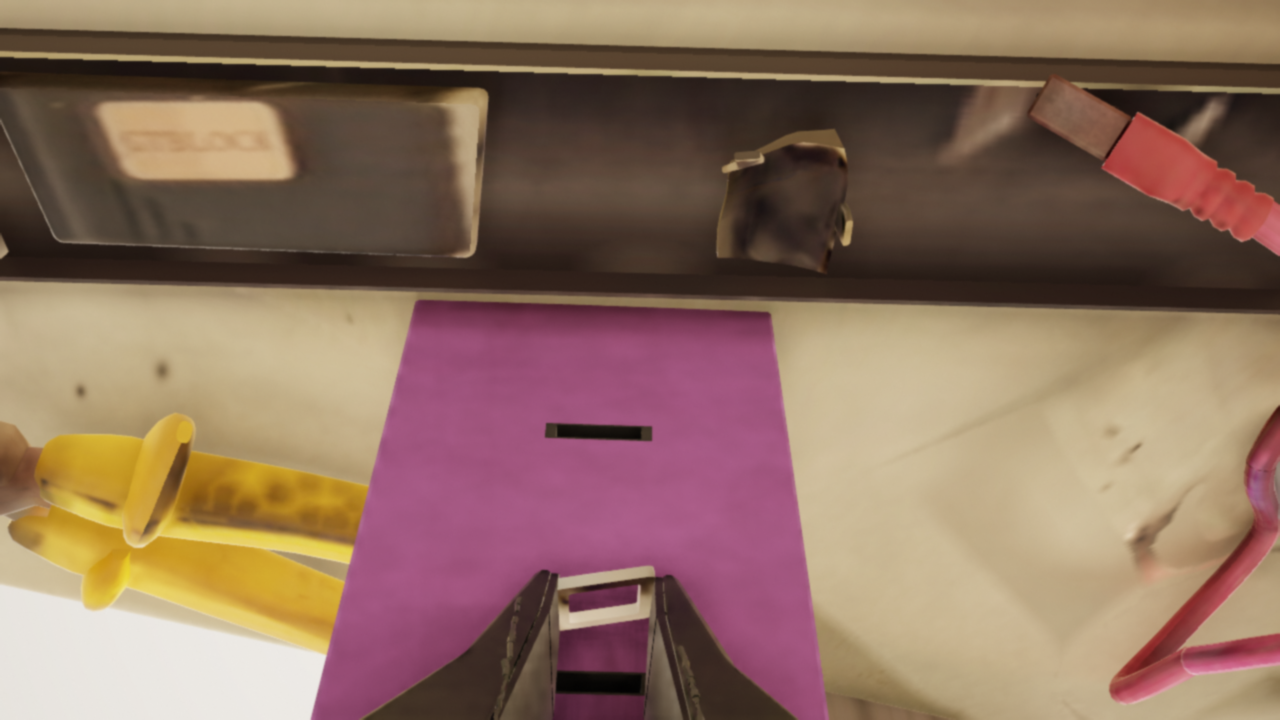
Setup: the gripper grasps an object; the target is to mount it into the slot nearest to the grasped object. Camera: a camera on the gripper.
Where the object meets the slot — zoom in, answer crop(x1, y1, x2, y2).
crop(480, 460, 740, 720)
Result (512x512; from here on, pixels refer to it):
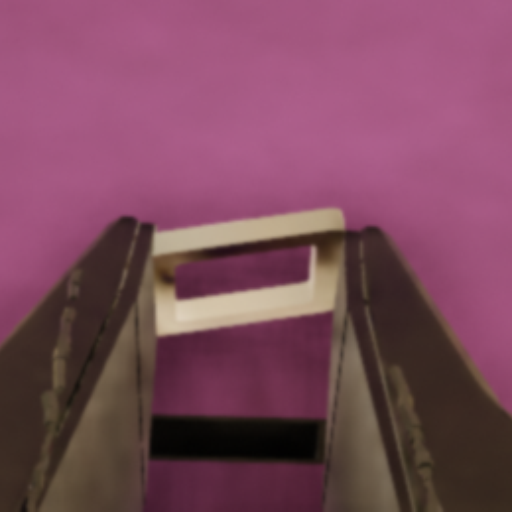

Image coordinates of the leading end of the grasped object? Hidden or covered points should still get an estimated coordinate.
[242, 313]

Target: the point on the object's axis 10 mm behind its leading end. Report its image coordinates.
[245, 253]

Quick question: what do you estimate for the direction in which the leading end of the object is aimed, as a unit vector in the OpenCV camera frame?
[-0.05, 0.60, 0.80]

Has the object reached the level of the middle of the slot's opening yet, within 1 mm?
No

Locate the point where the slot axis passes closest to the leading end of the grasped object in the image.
[215, 379]

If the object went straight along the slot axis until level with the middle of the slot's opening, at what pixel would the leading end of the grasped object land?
[240, 373]

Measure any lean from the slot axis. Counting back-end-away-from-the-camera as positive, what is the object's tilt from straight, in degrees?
-12 degrees

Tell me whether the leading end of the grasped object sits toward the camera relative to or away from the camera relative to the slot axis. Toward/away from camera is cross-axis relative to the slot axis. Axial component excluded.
Away

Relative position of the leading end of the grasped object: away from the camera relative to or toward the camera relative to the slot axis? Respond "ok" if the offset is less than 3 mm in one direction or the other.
Away

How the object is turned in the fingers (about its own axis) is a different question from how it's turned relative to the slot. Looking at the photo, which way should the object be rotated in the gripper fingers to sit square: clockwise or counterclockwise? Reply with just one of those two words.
clockwise

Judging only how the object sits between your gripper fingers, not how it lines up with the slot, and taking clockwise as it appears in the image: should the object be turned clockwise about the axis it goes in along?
Yes

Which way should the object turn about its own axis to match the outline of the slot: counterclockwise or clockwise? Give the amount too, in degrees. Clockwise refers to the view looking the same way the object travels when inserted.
Clockwise, 11°

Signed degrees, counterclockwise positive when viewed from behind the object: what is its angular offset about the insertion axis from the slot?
+11
